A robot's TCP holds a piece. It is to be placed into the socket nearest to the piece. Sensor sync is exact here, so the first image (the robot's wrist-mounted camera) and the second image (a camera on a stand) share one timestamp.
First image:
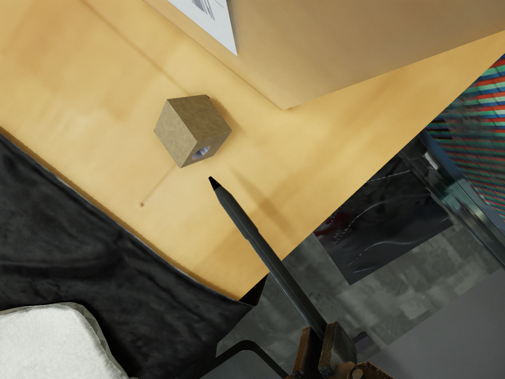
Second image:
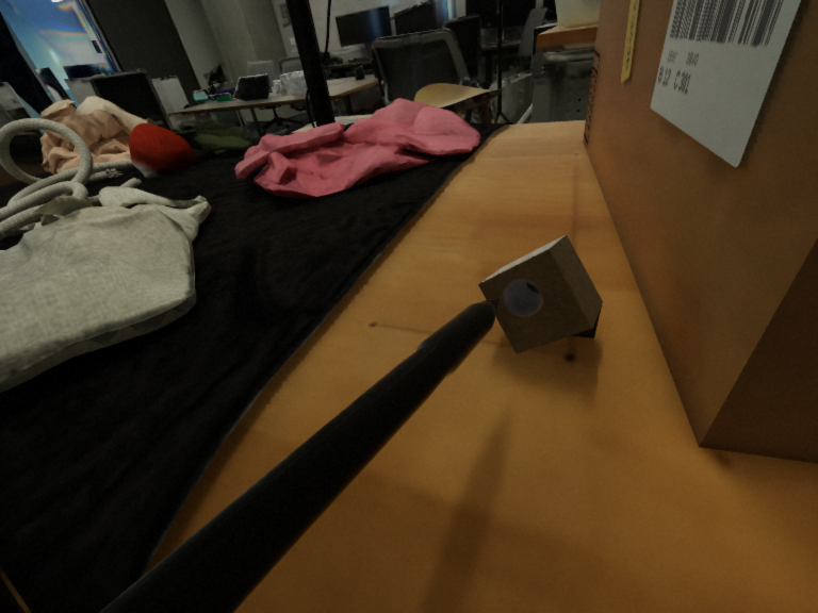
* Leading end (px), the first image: (209, 177)
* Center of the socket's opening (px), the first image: (201, 152)
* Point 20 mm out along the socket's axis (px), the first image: (217, 175)
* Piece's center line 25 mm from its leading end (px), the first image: (231, 206)
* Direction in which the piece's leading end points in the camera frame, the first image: [-0.60, -0.80, 0.07]
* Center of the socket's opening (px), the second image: (522, 298)
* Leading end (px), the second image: (497, 300)
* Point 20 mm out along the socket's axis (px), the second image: (505, 315)
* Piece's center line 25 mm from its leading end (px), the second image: (469, 326)
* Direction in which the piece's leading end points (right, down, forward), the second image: [0.52, -0.32, 0.79]
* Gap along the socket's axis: 18.2 mm
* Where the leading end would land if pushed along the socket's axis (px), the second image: (512, 286)
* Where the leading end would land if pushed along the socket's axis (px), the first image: (194, 155)

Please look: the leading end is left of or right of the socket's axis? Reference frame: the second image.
Left

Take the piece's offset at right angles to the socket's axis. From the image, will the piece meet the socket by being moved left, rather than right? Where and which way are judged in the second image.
No

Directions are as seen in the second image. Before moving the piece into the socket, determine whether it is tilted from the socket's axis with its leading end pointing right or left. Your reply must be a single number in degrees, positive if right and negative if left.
-1

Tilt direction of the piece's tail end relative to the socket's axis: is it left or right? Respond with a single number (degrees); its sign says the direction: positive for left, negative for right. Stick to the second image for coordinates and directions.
-1

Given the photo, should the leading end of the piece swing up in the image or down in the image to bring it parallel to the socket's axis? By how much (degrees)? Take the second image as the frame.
1° down

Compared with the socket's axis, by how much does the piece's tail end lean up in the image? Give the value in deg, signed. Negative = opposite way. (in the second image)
-1

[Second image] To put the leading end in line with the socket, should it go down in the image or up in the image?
Down
